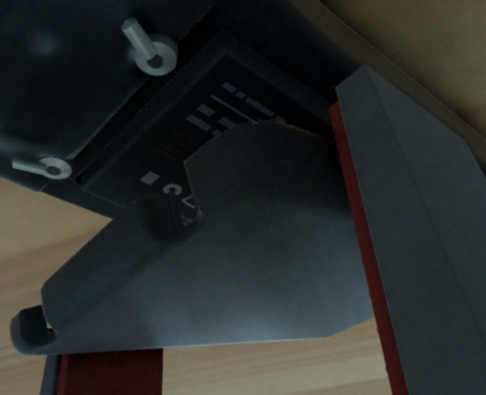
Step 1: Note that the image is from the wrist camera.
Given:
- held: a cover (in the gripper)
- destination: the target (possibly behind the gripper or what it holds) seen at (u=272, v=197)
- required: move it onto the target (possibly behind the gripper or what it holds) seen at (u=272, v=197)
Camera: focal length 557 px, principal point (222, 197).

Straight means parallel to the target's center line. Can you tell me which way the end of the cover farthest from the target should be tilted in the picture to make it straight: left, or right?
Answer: Left
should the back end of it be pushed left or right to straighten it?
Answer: left
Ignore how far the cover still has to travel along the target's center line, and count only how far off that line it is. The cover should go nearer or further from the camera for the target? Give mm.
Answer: Further, 10.6 mm.
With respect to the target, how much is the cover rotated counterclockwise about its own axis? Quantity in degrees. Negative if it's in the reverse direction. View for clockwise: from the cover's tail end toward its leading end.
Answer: 0
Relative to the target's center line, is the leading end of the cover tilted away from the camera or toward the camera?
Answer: toward
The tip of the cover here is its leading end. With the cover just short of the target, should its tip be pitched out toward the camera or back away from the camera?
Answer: Back away from the camera
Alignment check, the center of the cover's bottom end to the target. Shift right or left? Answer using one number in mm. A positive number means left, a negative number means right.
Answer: +2.7
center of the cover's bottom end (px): (290, 264)
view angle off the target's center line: 53°
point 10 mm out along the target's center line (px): (274, 233)
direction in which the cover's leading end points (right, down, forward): [-0.26, -0.86, 0.45]
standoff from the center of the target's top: 24.2 mm
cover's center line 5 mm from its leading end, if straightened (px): (292, 287)
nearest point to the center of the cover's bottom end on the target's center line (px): (279, 290)
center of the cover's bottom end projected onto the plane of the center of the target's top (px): (282, 168)
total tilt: 17°
